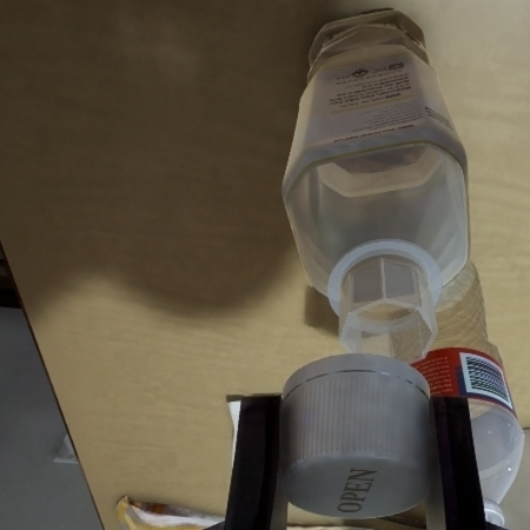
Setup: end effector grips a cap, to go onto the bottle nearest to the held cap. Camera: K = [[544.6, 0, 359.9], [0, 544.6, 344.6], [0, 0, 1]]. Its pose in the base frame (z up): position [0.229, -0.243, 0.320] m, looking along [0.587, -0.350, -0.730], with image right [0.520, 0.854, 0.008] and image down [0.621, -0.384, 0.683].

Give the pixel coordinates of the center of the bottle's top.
(388, 336)

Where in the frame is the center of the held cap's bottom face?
(356, 396)

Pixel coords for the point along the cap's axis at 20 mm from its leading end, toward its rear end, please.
(356, 486)

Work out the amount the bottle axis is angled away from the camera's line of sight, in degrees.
42.3°

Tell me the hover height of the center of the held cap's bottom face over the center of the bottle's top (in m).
0.0276 m

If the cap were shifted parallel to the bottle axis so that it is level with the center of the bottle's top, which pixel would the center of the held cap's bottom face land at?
(356, 313)

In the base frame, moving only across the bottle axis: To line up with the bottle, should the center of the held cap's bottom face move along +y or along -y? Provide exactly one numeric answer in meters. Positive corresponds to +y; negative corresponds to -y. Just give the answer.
+0.0030

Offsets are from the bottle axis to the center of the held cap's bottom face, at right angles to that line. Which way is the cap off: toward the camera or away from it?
Toward the camera, 8.2 mm.

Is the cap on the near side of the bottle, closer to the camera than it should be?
Yes

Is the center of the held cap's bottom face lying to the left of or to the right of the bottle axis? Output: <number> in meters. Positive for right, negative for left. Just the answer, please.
-0.0080

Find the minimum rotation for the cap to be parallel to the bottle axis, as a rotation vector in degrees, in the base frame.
[-5, -8, 0]

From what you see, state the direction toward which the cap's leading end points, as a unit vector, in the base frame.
[-0.13, 0.09, -0.99]

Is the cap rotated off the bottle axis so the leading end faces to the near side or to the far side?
near side

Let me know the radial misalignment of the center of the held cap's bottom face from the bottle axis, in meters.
0.0114 m
